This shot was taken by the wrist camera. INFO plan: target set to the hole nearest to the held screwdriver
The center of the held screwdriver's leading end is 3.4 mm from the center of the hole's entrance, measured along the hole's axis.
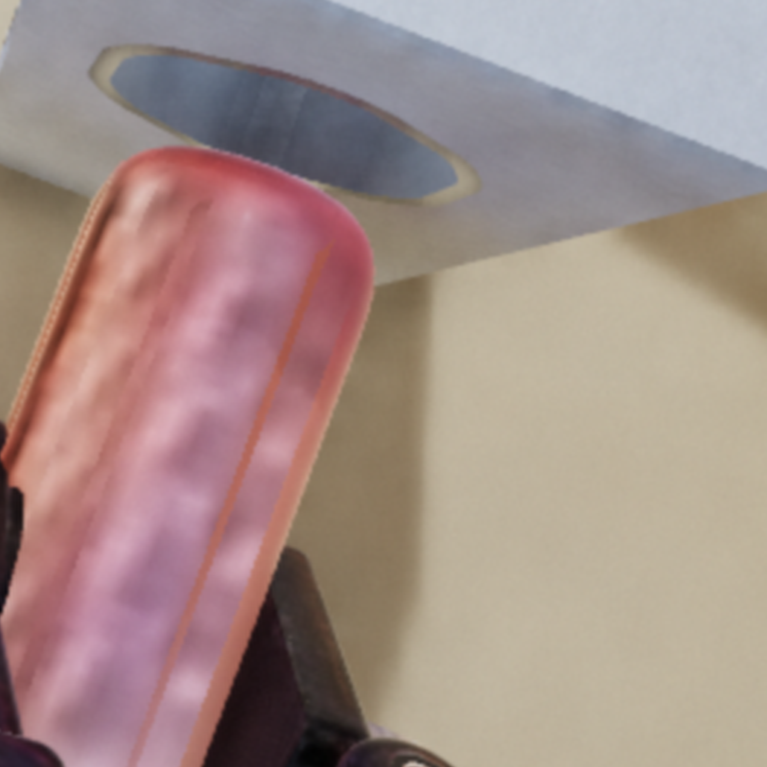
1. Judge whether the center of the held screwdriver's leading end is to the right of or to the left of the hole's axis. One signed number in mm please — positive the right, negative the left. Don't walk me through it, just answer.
-0.4
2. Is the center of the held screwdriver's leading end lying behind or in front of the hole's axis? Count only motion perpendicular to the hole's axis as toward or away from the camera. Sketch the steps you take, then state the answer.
Leading end at (259, 171), hole at (278, 130)
Gap along the axis ≈ 3.4 mm
Pushed straight in, it lands at (270, 138)
Its miss has a component of 10.0 px away from the viewer
Scale that way ≈ 2.55 px/mm
Offset = 10.0 / 2.55 = 3.9 mm
Answer: Behind
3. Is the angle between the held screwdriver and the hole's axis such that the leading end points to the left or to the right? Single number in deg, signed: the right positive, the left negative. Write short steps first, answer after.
Leading end at (259, 171)
50 mm back along its center line: (77, 658)
If it were straight, that would be at (87, 662)
The difference has a component of 10.0 px to the left
At about 10.61 px/mm, that's 10.0 / 10.61 = 0.9 mm
Its tail end leans asin(0.9 / 50) = 1° that way, so its leading end points to the right
Answer: 1
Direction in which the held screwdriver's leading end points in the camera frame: [0.36, -0.93, 0.07]
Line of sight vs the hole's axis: 76 degrees
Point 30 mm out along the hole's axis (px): (174, 428)
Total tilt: 1 degree
